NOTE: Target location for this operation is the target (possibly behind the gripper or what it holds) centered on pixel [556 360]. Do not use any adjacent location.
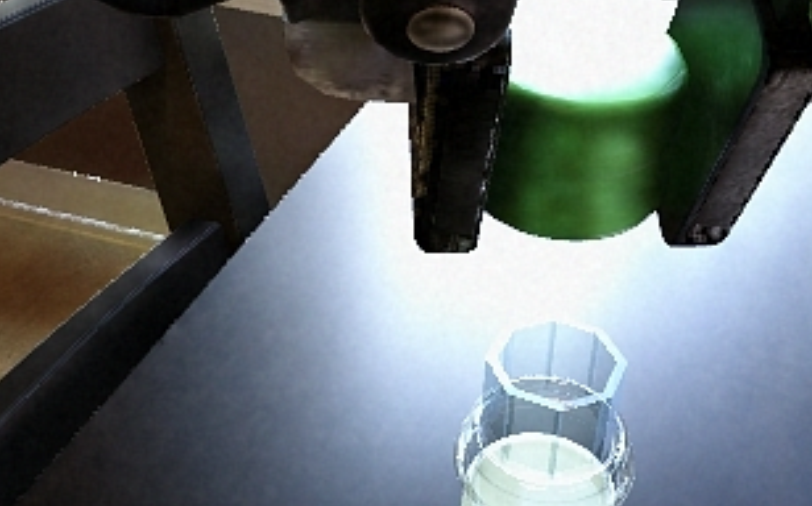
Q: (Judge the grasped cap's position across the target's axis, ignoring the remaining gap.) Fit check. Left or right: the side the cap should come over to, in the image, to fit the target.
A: Right

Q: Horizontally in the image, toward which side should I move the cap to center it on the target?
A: The right.

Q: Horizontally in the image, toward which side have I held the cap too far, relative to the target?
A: The left.

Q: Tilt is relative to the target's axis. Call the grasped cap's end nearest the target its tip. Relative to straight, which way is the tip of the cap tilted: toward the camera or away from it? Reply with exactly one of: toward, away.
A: away

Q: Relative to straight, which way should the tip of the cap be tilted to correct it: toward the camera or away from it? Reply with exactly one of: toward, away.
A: toward

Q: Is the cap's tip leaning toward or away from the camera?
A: It's leaning away from the camera.

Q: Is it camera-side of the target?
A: Yes.
